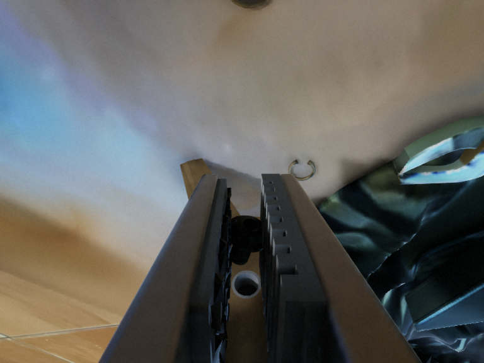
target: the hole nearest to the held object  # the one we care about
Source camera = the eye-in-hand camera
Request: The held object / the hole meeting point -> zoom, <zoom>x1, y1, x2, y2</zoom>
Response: <zoom>180, 190, 310, 320</zoom>
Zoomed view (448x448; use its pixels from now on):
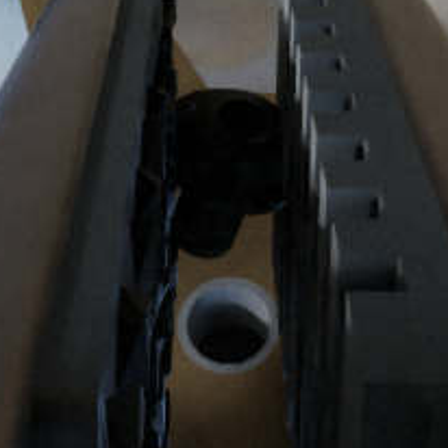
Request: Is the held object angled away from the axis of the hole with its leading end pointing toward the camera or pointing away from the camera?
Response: Toward
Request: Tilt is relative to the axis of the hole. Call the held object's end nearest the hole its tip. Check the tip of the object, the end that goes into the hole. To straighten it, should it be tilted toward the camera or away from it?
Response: Away from it
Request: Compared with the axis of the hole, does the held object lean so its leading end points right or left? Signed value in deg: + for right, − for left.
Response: -18
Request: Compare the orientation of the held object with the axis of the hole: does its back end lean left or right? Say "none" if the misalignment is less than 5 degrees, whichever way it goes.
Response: Right
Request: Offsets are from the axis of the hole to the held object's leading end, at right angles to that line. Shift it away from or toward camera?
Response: Away
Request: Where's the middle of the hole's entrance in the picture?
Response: (228, 323)
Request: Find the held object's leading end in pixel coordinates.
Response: (200, 234)
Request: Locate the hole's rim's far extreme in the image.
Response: (224, 285)
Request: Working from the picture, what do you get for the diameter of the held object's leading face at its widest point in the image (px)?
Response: 67
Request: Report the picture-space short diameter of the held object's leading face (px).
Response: 52
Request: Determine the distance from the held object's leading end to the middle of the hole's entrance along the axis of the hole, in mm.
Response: 16
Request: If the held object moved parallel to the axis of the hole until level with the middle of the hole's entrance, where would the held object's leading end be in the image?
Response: (214, 344)
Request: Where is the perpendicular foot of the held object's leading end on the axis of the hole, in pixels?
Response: (217, 212)
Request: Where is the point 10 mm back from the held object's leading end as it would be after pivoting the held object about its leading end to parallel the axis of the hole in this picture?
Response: (189, 145)
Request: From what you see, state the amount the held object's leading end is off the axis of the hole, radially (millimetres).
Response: 2
